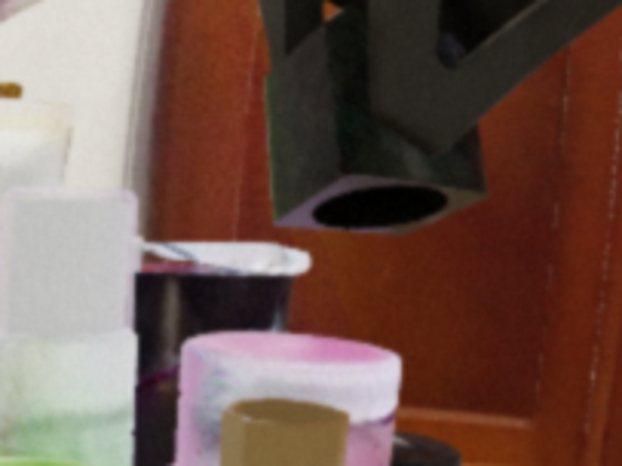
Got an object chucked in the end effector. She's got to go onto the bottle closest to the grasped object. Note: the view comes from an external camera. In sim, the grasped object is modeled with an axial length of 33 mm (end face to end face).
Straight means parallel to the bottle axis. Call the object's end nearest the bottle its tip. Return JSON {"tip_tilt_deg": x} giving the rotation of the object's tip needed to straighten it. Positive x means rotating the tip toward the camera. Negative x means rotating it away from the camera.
{"tip_tilt_deg": -15}

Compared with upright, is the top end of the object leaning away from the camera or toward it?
away

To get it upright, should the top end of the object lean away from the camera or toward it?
toward

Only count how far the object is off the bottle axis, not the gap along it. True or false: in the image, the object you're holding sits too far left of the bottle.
False

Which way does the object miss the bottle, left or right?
right

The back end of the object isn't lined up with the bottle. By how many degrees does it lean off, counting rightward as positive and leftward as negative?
-12°

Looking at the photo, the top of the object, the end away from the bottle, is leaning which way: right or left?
left
